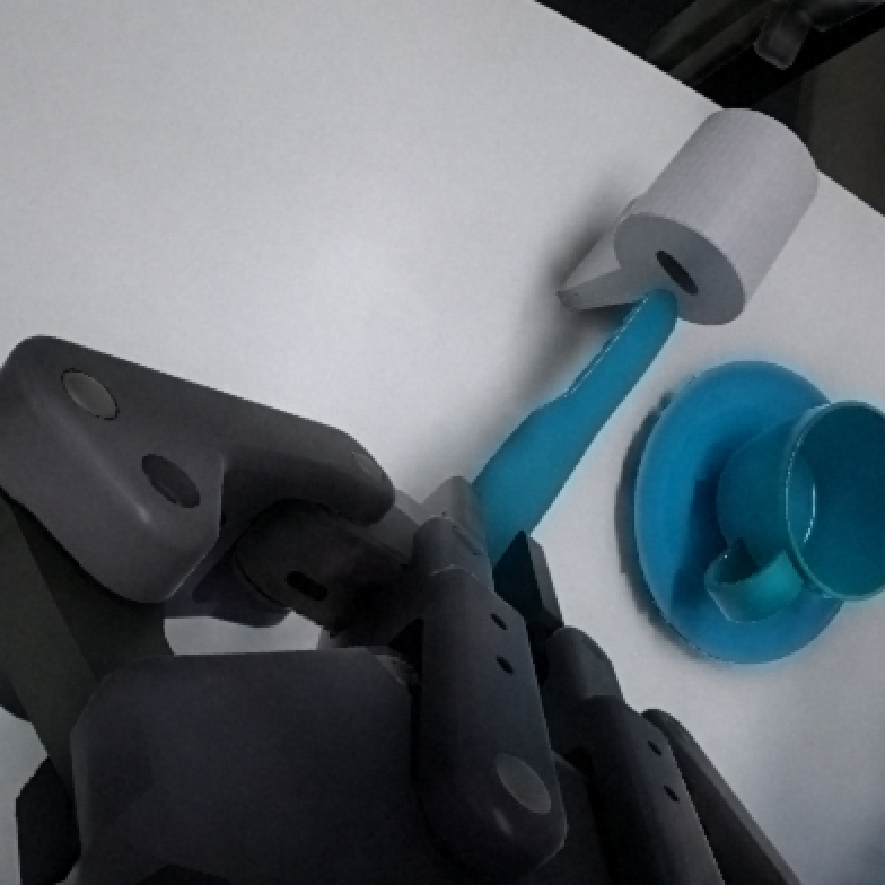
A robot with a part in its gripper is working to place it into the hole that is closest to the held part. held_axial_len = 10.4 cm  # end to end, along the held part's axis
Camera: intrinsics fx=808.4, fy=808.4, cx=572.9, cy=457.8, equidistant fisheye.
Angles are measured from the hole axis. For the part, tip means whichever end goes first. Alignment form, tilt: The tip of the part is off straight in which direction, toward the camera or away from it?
The tip is off straight by 11° away from the camera.
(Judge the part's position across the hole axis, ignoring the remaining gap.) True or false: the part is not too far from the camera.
False
